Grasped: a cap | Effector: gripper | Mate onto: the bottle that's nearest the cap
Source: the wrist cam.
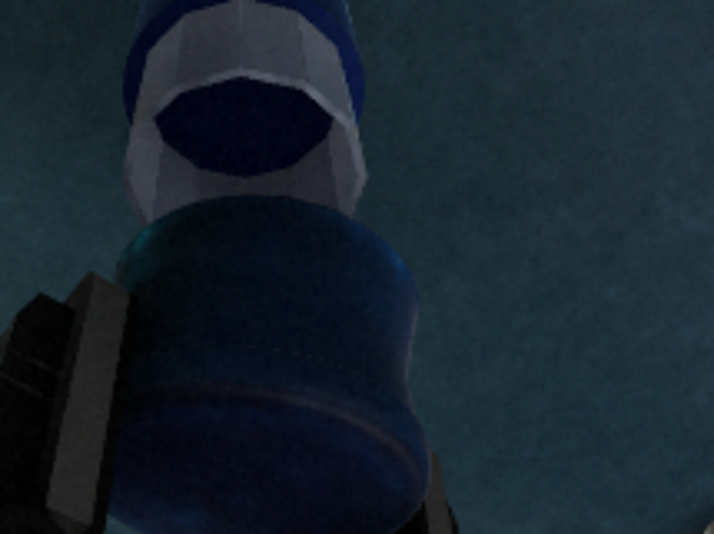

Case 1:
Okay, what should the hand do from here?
Swing the cap's back end 6 degrees right and 8 degrees towards the camera, pivoting on its leading end. Shift the cap 2.9 mm left and 11.5 mm towards the camera. Then slide it straight on.
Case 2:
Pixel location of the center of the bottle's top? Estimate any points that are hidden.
(244, 179)
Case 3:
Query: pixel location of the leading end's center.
(264, 305)
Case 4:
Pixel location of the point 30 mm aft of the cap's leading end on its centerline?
(246, 477)
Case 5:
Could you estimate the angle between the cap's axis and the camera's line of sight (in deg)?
50 degrees
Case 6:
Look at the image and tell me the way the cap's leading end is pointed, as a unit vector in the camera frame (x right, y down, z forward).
[0.08, -0.73, 0.67]
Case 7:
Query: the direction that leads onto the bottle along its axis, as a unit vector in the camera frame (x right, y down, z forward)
[-0.02, -0.64, 0.77]
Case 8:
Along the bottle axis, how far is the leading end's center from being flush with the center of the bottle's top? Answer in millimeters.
17.9 mm
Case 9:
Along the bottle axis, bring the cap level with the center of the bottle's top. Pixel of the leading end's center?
(262, 235)
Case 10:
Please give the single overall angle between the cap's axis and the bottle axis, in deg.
10 degrees
